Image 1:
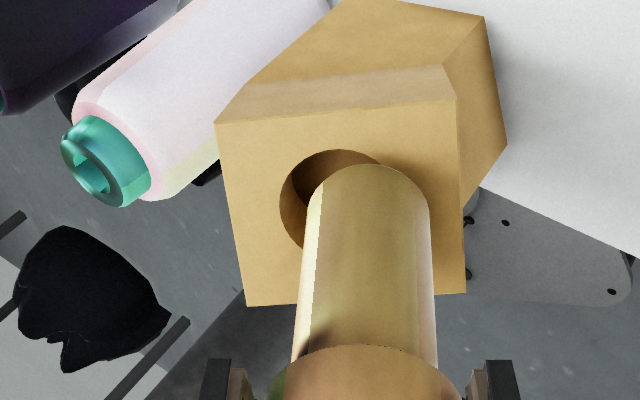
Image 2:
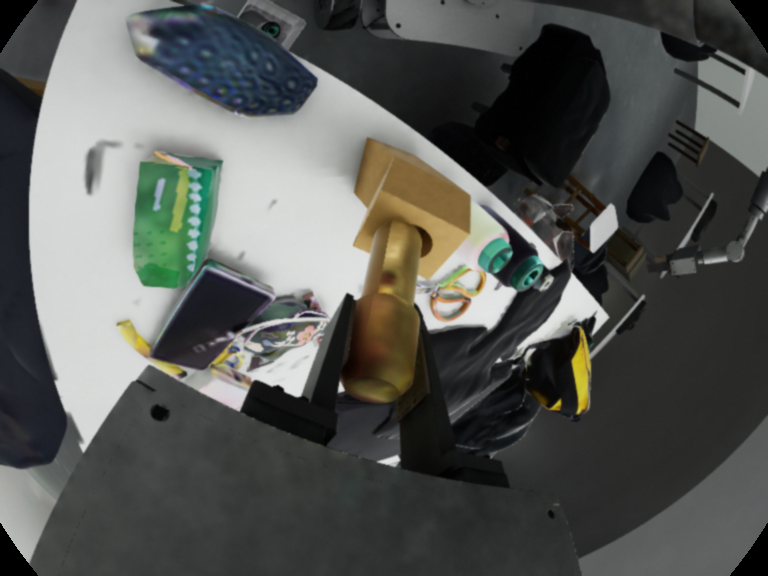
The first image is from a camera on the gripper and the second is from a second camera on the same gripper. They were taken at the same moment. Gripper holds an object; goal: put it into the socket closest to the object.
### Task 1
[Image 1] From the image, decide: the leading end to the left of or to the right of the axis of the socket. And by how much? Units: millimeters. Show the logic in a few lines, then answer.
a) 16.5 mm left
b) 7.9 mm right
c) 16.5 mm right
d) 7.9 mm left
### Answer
Leading end at (368, 213), socket at (340, 207)
Gap along the axis ≈ 3.3 mm
Pushed straight in, it lands at (368, 208)
Its miss has a component of 28.1 px to the right
Scale that way ≈ 3.57 px/mm
Offset = 28.1 / 3.57 = 7.9 mm
Answer: b

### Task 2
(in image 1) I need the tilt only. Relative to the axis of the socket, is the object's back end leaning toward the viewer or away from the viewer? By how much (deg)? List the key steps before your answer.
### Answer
If it were straight, the object would be seen about 23° from end-on
It's seen about 33° from end-on
Its back end leans 33 - 23 = 10° away from the viewer, so its leading end points toward the viewer
Answer: Away, 10°
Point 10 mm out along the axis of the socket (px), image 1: (338, 222)
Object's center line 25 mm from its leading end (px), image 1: (366, 269)
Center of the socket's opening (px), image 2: (408, 242)
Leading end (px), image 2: (398, 239)
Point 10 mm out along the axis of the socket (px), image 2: (406, 252)
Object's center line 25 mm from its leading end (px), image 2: (394, 262)
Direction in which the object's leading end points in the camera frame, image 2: [0.13, -0.68, 0.72]
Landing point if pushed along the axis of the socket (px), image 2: (398, 236)
